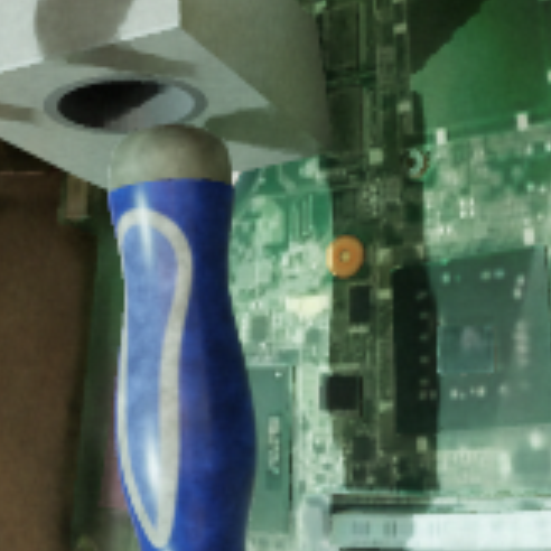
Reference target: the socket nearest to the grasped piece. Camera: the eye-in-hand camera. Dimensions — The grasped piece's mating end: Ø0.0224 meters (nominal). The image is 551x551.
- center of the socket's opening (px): (125, 106)
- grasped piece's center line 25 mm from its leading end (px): (175, 262)
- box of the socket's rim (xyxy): [56, 80, 193, 130]
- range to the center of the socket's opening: 18.6 cm
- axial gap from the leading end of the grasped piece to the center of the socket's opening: 4 mm
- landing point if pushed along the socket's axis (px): (167, 108)

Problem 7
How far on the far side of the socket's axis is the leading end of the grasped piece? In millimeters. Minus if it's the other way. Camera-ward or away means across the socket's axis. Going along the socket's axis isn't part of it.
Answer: 2

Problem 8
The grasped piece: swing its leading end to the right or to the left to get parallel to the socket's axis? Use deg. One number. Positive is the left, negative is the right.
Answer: -1

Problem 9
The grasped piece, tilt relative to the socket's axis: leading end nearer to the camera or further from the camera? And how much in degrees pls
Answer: 4° nearer

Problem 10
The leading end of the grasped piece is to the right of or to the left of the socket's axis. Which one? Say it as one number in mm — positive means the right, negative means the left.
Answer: 8
